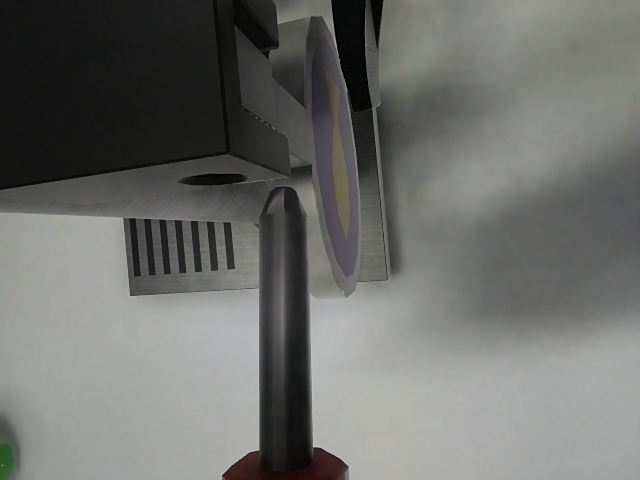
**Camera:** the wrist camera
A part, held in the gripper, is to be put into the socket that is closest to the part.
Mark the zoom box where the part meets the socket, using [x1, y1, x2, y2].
[140, 100, 440, 400]
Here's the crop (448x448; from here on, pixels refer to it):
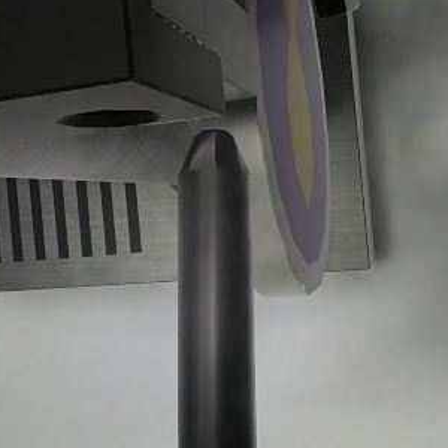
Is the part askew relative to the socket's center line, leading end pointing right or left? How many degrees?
right, 5°
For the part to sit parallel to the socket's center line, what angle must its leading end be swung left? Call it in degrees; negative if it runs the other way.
5
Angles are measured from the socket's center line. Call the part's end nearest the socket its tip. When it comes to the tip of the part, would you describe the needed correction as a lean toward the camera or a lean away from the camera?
Toward
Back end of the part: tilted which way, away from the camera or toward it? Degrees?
Toward the camera, 9°
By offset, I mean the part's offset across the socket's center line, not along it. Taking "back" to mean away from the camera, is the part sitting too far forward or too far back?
too far forward
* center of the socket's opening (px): [111, 115]
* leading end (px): [214, 133]
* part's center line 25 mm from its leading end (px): [217, 423]
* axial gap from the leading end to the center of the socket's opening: 2.6 mm
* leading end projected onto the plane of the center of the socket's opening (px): [211, 104]
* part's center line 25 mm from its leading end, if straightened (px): [239, 410]
